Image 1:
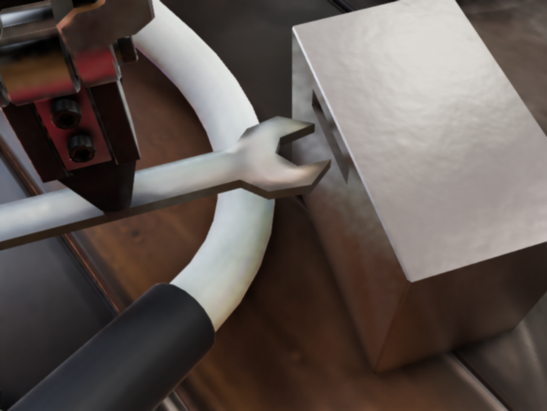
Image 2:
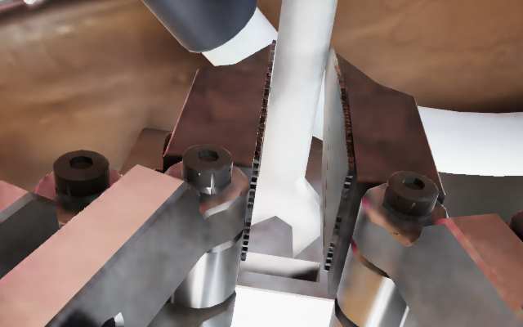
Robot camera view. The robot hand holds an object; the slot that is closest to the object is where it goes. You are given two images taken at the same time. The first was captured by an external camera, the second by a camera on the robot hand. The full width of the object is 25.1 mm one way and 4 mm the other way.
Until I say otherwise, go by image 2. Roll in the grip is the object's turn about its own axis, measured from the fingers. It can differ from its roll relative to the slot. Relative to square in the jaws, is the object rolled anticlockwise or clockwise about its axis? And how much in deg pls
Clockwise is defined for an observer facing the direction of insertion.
0 deg

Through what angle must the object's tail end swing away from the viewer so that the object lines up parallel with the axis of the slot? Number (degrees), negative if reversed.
1

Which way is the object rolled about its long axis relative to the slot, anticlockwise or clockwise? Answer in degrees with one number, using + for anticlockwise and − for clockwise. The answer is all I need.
1

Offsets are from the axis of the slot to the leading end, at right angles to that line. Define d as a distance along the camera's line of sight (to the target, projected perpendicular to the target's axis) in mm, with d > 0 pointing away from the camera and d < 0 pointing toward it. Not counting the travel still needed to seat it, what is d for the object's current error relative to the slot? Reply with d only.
4

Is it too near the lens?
No
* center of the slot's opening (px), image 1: (329, 135)
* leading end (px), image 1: (323, 145)
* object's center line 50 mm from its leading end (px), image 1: (145, 189)
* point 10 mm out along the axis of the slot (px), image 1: (294, 145)
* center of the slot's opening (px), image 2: (266, 264)
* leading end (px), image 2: (269, 250)
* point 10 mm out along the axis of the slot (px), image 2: (271, 235)
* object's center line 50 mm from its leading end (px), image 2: (297, 86)
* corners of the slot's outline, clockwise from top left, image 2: (216, 247), (320, 262), (319, 282), (211, 266)
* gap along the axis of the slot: 2 mm
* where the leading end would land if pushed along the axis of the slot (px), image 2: (268, 254)
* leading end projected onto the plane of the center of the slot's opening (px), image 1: (328, 144)
